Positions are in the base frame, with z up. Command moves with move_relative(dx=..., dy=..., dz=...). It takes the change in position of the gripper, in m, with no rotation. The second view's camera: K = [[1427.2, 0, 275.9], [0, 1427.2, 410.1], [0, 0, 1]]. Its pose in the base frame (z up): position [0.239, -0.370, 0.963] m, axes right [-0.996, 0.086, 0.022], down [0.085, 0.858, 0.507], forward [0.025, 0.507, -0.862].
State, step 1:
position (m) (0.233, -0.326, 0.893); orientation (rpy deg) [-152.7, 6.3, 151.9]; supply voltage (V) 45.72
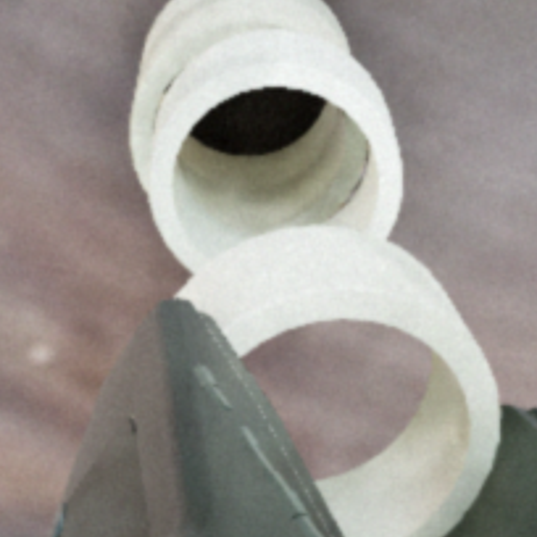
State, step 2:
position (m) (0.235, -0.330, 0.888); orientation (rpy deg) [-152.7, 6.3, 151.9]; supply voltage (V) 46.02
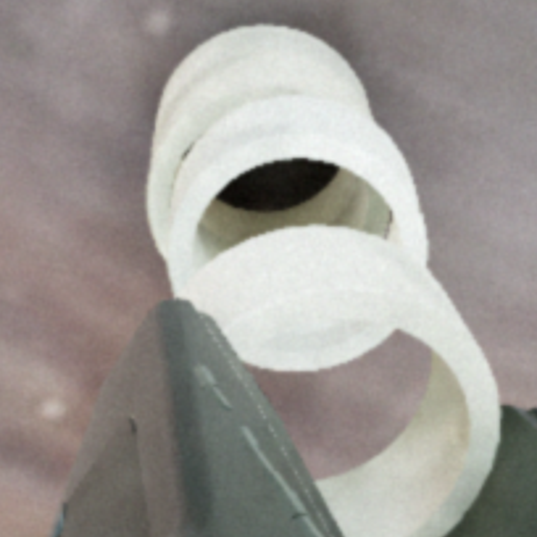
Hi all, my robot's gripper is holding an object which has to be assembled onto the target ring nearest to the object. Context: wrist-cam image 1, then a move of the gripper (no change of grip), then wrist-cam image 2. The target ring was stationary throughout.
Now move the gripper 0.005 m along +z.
move_relative(dx=0.000, dy=0.000, dz=0.005)
